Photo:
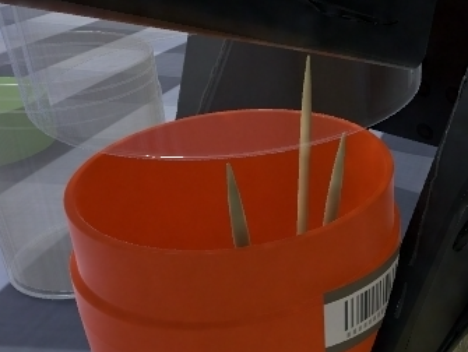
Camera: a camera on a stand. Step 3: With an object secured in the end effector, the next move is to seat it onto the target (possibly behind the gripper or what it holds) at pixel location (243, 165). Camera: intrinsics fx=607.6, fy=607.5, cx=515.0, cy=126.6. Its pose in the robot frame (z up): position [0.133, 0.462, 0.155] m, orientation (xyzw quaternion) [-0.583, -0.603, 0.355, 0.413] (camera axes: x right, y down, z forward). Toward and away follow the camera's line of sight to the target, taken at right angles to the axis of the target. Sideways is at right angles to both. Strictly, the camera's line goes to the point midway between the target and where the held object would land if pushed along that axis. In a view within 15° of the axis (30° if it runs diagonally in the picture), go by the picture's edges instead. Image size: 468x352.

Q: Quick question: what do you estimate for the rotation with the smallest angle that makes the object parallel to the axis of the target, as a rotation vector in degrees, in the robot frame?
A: [-1, -1, 0]

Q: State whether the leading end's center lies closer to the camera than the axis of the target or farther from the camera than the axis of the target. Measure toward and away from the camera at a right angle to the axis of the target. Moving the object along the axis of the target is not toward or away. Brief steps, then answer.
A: Leading end at (244, 79), target at (243, 165)
Gap along the axis ≈ 14.7 mm
Pushed straight on, it lands at (254, 172)
Its miss has a component of 8.6 px closer to the camera
Scale that way ≈ 3.1 px/mm
Offset = 8.6 / 3.1 = 2.8 mm
Answer: closer

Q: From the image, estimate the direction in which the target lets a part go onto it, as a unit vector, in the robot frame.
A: [0.00, 0.00, -1.00]

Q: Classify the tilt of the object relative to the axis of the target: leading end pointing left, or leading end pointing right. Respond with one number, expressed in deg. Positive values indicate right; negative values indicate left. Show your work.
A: Leading end at (244, 79)
10 mm back along its center line: (236, 7)
If it were straight, that would be at (237, 7)
The difference has a component of 1.6 px left
At about 8.35 px/mm, that's 1.6 / 8.35 = 0.2 mm
Its back end leans asin(0.2 / 10) = 1° that way, so its leading end points right
Answer: 1

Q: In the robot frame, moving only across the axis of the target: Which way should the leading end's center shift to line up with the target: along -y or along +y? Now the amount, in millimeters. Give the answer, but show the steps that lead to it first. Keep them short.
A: Move right ≈ -1.4 mm, along [-0.39, 0.92, 0.00]
Move farther from the camera ≈ 2.8 mm, along [-0.92, -0.39, 0.00]
y: -1.4 × 0.92 + 2.8 × -0.39 = -2.4 mm
Answer: 2.4 mm -y

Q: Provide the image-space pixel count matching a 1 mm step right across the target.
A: 7.3

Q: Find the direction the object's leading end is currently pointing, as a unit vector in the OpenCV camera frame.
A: [-0.07, 0.90, 0.42]
